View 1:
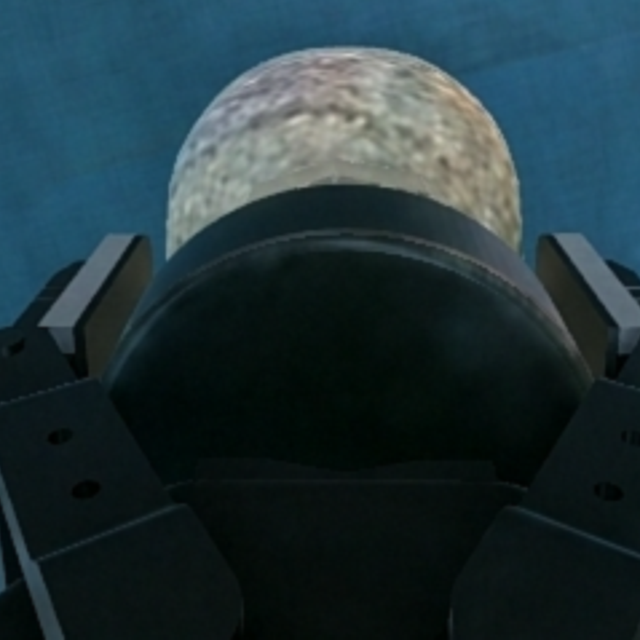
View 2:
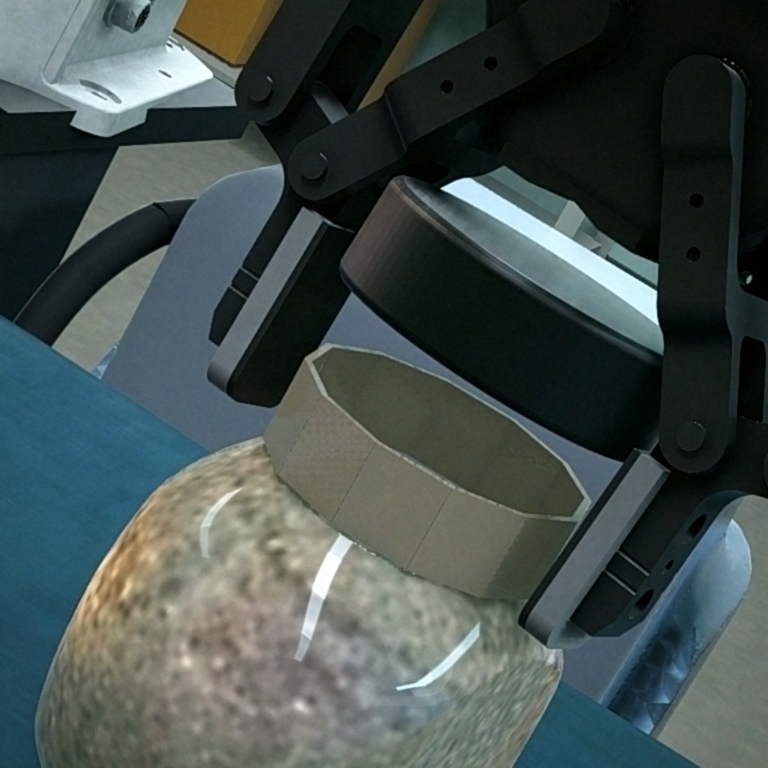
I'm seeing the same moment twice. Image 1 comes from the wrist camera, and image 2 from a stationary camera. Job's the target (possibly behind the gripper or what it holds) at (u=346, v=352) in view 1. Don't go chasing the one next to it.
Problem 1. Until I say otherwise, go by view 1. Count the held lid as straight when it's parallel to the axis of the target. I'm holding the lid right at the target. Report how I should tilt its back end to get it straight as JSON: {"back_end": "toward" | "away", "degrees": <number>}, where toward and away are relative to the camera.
{"back_end": "toward", "degrees": 7}
